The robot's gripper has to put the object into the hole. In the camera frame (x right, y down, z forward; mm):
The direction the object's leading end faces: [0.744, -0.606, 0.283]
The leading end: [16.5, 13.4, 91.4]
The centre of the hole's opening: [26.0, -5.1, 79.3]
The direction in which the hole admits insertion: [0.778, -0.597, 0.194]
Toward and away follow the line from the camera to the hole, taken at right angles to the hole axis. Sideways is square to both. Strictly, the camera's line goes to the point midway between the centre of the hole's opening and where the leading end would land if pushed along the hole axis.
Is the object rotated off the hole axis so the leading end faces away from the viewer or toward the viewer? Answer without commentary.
away
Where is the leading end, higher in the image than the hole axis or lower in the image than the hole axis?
lower
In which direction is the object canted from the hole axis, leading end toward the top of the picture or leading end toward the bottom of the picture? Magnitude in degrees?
3° up
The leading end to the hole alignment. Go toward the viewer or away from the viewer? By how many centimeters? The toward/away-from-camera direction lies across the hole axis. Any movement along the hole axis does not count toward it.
1.7 cm toward
